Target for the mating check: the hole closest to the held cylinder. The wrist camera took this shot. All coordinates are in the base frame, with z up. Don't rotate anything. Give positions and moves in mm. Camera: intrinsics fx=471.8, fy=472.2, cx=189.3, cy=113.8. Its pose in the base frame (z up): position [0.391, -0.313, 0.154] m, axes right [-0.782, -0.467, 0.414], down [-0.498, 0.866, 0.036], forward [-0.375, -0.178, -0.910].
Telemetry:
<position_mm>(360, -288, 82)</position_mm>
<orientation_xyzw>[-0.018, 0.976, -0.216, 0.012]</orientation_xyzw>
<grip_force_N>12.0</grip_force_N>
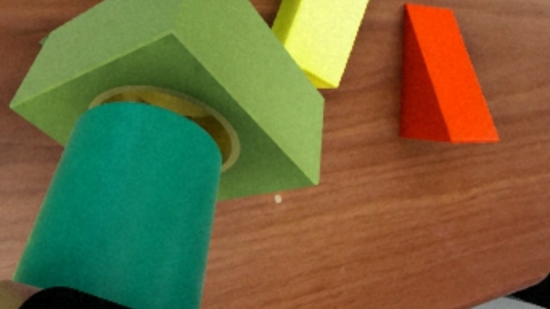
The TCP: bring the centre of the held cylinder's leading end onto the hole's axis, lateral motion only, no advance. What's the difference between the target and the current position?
(-5, 3, -5)
